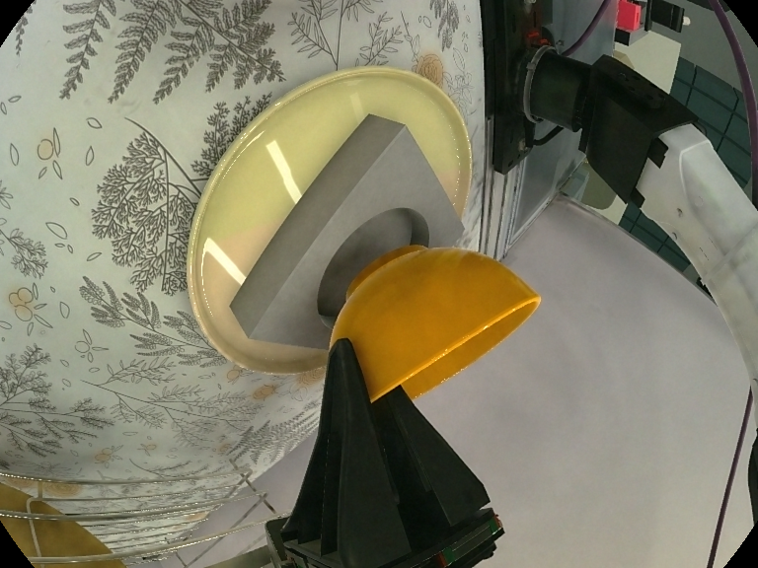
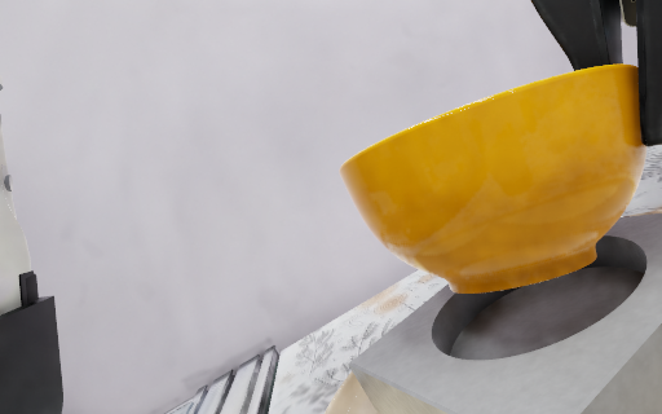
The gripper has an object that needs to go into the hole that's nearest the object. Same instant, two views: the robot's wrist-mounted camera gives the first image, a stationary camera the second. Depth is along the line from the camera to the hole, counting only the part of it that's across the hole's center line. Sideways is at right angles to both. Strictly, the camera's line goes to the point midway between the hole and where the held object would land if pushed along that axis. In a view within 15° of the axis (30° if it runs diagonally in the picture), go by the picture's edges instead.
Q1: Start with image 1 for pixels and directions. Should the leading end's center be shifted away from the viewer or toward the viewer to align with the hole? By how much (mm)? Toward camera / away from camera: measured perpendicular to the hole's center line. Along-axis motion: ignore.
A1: 5 mm away
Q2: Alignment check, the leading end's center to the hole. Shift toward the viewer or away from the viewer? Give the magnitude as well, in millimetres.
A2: 5 mm away
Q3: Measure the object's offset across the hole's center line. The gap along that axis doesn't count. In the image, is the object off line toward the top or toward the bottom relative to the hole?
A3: Toward the top
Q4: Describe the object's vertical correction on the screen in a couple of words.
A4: Move it down
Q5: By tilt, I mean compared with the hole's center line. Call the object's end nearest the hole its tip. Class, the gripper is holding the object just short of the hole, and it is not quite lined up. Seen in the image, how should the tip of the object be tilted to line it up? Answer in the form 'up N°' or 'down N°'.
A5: down 16°
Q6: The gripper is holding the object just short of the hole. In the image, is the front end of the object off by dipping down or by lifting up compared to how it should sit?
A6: up
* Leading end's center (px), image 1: (389, 279)
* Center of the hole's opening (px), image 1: (379, 274)
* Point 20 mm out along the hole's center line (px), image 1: (403, 294)
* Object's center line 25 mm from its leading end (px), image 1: (413, 315)
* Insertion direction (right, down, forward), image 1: [-0.65, -0.55, 0.52]
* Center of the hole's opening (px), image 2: (527, 291)
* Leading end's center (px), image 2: (520, 273)
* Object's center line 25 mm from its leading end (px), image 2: (500, 210)
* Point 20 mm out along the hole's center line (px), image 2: (503, 248)
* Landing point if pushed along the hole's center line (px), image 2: (532, 295)
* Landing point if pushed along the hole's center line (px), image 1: (378, 269)
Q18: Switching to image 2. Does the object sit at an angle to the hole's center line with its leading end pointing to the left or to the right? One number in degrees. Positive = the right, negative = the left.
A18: -11
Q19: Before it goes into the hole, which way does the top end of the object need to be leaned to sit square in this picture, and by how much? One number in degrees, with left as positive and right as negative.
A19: 11°
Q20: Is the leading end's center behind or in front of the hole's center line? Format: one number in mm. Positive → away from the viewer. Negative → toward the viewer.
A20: -5
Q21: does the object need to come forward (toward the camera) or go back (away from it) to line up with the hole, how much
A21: back, 5 mm
